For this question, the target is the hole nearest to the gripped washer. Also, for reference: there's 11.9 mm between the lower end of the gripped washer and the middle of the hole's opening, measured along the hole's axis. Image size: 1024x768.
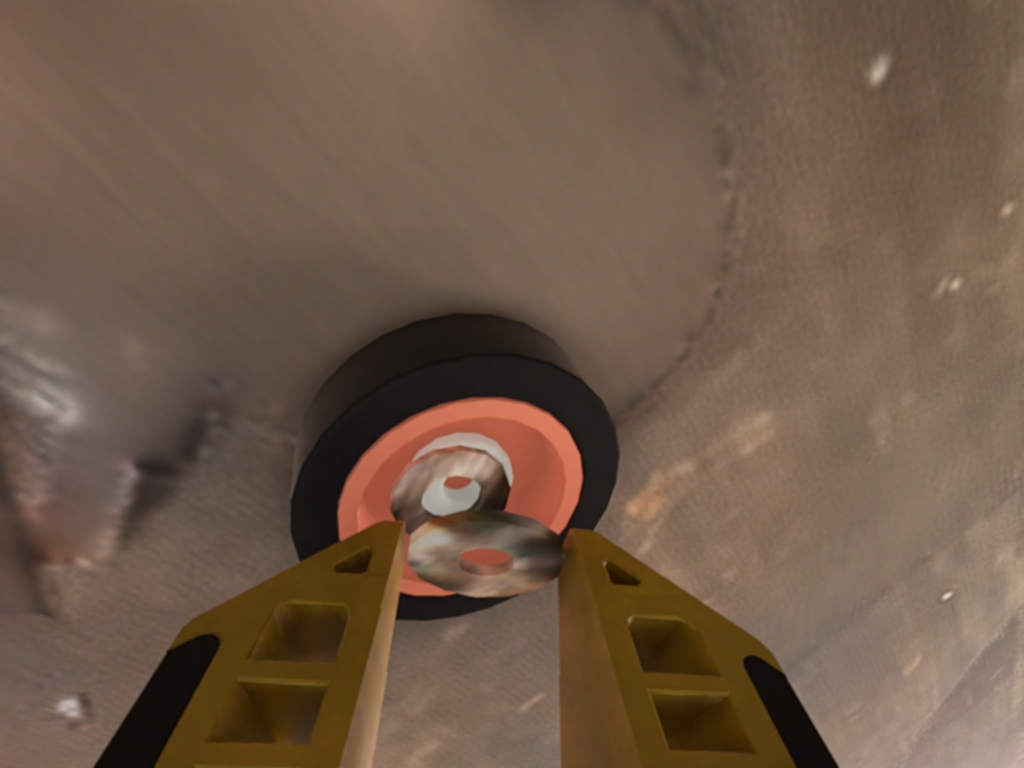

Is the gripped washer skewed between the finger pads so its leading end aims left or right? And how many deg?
0°

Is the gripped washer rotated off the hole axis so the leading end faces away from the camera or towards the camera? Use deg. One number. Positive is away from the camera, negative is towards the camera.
-12

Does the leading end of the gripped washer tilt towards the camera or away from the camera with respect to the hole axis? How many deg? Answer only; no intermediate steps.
towards, 12°

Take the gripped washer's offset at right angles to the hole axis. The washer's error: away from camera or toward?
Away from the camera.

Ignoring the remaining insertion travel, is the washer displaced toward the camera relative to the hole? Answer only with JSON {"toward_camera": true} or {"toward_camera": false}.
{"toward_camera": false}

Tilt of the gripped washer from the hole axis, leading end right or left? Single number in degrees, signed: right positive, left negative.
17

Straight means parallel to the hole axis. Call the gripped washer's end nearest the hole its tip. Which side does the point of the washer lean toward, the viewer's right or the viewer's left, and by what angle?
The viewer's right, 17°
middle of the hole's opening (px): (465, 506)
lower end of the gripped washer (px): (486, 551)
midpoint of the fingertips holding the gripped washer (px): (487, 542)
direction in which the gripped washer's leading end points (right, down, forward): [0.00, -0.71, 0.70]
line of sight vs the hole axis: 43°
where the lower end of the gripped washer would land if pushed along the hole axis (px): (474, 509)
